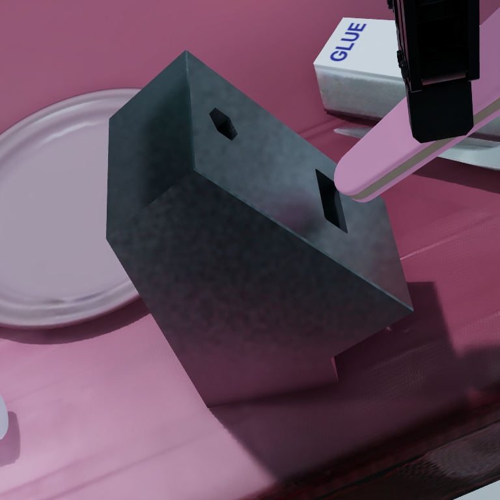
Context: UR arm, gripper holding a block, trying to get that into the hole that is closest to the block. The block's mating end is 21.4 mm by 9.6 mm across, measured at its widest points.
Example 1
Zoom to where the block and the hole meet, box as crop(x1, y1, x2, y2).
crop(210, 30, 500, 320)
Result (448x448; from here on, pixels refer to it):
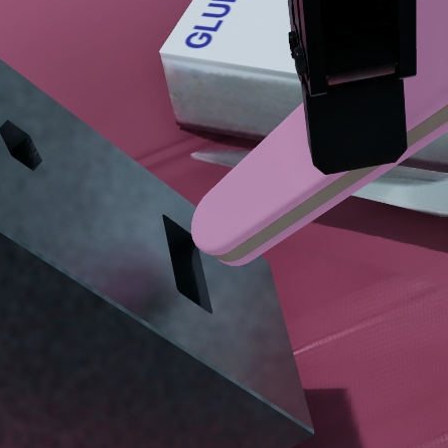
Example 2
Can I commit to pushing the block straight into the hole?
No. Tilt the block's rear end 4° toward the bottom of the picture, pivoting on its leading end. Roll it 5° clockwise, as seen from its rear end. Then slide it straight in.
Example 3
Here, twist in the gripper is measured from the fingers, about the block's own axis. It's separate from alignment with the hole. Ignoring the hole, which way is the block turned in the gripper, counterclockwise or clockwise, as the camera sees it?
It's turned counterclockwise in the gripper.
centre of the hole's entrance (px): (187, 263)
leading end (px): (204, 246)
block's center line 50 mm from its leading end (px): (383, 105)
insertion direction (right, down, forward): [-0.72, 0.49, 0.49]
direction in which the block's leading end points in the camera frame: [-0.67, 0.54, 0.51]
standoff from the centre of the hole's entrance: 0.0059 m
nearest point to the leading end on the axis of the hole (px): (207, 249)
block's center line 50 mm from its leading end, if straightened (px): (393, 116)
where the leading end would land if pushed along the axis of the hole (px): (184, 260)
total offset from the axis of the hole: 0.0011 m
